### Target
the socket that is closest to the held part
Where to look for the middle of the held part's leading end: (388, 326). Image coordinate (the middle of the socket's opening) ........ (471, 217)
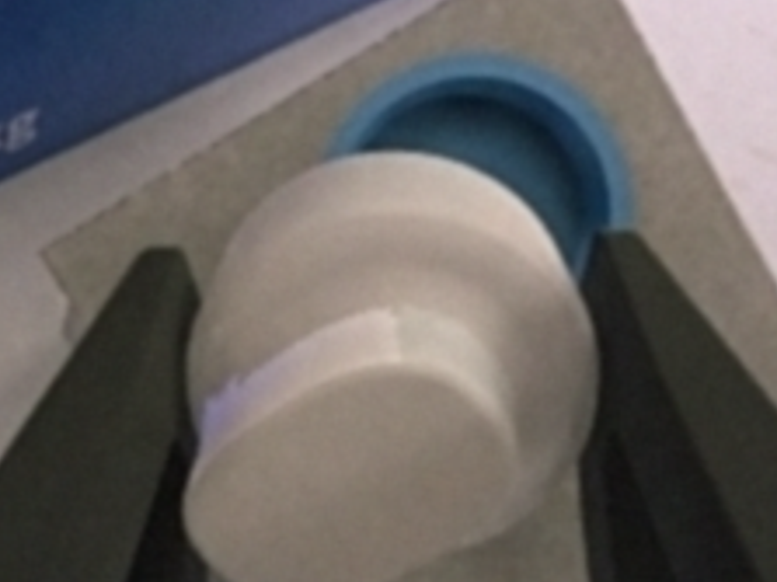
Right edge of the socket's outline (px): (611, 217)
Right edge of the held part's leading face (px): (568, 327)
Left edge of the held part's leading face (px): (212, 325)
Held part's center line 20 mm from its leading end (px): (390, 445)
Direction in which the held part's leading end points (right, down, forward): [0.05, -0.45, 0.89]
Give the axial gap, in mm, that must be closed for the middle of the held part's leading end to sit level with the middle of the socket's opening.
Unclear when looking along the axis: about 22 to 35 mm. A look from the side would help.
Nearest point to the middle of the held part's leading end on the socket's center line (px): (508, 207)
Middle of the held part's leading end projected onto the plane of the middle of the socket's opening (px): (386, 302)
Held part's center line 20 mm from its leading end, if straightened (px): (391, 354)
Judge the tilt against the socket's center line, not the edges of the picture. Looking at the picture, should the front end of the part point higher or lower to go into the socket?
lower
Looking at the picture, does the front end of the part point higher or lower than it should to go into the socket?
higher
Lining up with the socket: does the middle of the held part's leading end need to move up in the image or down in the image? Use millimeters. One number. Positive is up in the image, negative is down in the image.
11
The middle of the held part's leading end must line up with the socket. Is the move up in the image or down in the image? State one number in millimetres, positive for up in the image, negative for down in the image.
11
